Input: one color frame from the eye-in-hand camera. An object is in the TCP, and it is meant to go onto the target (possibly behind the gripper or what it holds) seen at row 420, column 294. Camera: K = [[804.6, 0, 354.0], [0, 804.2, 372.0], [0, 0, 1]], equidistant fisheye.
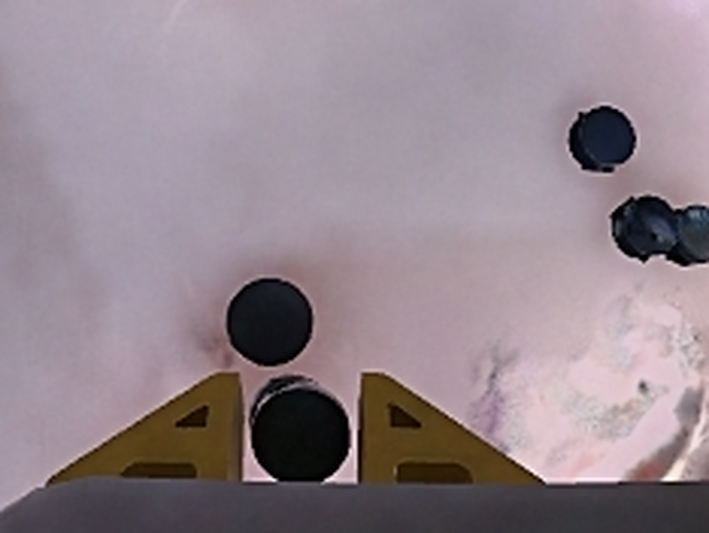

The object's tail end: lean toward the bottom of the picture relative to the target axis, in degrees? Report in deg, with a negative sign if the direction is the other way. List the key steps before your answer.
Leading end at (299, 426)
10 mm back along its center line: (300, 438)
If it were straight, that would be at (305, 432)
The difference has a component of 5.9 px toward the bottom of the picture
At about 6.18 px/mm, that's 5.9 / 6.18 = 1.0 mm
Its tail end leans asin(1.0 / 10) = 6° that way, so its leading end points toward the top of the picture
Final answer: 6

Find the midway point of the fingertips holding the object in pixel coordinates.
(300, 382)

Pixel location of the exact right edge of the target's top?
(338, 420)

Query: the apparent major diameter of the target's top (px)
88

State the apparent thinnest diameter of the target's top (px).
87

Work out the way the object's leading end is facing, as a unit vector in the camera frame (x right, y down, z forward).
[-0.08, -0.13, 0.99]

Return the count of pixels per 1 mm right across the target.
5.4

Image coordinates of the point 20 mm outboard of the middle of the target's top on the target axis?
(303, 432)

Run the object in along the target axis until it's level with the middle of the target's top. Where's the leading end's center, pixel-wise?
(295, 421)
